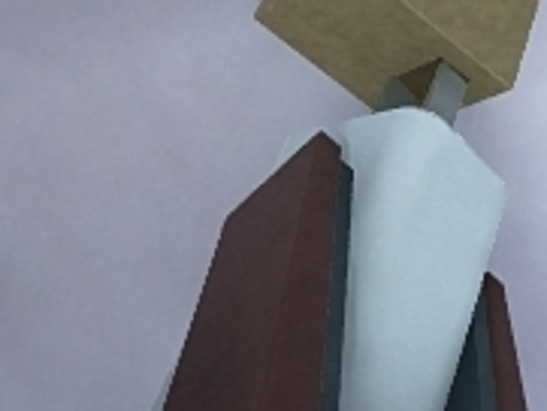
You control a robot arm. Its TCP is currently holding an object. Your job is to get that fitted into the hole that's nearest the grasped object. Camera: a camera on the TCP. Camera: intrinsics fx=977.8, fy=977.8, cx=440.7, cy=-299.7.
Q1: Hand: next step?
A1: Tilt the object's rear end 3 degrees away from the camera, pivoting on its leading end. Roll it 9 degrees counterclockwise, as seen from its rear end. Shift the object 2 mm away from the camera. Then slide it straight in.
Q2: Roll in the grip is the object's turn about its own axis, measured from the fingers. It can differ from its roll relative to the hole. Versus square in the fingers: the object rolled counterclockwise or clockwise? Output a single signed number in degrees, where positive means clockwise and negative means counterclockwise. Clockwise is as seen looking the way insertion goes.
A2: 7
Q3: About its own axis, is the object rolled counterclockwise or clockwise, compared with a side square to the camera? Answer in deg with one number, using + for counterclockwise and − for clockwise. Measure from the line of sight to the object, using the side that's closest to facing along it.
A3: -36
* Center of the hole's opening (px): (430, 80)
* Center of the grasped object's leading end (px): (427, 80)
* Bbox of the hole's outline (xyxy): [391, 57, 471, 101]
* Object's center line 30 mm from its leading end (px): (360, 247)
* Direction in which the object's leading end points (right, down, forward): [0.33, -0.53, 0.78]
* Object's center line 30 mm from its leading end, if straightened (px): (362, 252)
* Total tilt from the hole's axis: 3 degrees
